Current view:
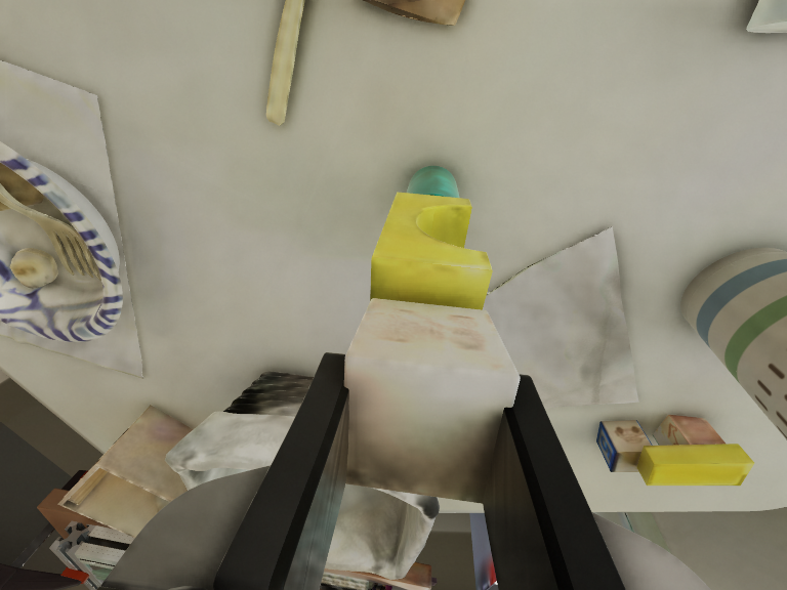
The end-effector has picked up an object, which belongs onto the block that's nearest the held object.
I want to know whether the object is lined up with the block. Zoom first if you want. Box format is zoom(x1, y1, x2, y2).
zoom(280, 210, 620, 550)
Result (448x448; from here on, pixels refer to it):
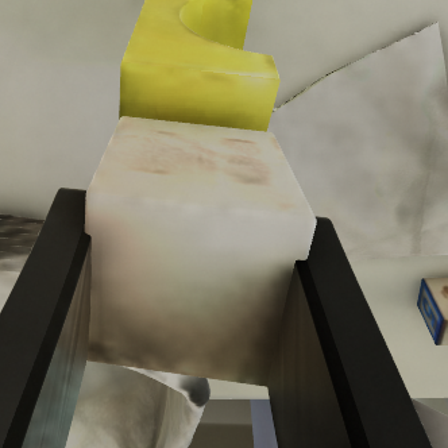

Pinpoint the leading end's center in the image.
[187, 190]

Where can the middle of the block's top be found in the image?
[190, 134]

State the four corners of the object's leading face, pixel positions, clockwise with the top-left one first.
[120, 114], [274, 131], [249, 259], [112, 241]

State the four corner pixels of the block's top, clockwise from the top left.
[119, 60], [282, 77], [250, 197], [116, 180]

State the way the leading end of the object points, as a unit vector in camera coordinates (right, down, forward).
[0.09, -0.33, 0.94]

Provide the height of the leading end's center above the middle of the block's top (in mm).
8 mm

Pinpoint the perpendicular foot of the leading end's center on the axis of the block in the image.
[189, 158]

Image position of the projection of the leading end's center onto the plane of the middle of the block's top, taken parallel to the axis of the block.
[189, 165]

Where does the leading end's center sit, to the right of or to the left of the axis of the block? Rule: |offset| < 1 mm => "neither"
neither

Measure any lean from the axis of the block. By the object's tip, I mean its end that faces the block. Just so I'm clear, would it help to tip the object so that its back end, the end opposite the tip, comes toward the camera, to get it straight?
No

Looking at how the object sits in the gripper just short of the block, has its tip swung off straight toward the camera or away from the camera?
Its tip has swung 13° away from the camera.

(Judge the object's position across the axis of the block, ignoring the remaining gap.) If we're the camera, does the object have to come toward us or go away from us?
toward us

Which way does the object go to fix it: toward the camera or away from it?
Toward the camera, 8 mm.

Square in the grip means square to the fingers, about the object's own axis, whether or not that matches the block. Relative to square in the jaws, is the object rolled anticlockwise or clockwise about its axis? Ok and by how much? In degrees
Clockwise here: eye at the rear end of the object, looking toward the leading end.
Clockwise, 1°
